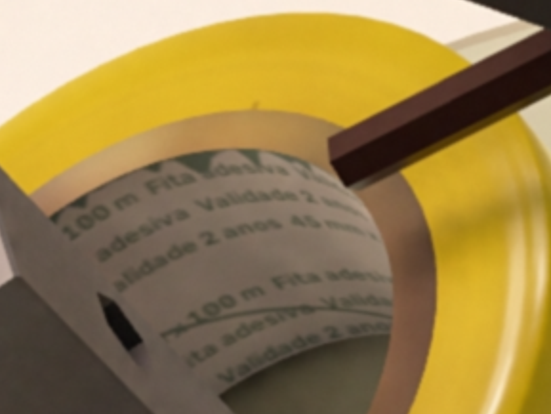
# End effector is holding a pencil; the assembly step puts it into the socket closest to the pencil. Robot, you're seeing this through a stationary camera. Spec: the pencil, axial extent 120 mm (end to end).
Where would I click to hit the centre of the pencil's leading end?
x=343, y=165
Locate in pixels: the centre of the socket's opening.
x=125, y=332
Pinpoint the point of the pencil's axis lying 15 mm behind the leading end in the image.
x=447, y=112
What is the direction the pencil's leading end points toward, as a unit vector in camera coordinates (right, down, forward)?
[-0.80, 0.40, 0.45]
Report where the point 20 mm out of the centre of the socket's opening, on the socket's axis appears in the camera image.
x=262, y=245
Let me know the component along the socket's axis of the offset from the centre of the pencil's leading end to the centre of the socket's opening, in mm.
33.5
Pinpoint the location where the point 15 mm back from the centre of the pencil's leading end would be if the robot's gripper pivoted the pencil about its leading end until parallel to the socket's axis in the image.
x=447, y=97
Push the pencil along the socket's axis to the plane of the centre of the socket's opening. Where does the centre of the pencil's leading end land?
x=113, y=312
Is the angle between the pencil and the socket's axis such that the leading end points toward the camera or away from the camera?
away
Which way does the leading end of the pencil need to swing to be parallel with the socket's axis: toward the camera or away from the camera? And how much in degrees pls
13° toward
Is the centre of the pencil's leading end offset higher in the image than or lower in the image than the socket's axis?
higher
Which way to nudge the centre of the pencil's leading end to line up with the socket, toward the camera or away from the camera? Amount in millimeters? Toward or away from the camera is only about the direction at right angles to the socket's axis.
0.5 mm toward
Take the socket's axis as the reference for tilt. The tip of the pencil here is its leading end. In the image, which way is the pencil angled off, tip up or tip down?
Tip up
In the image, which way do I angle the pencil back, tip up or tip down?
Tip down
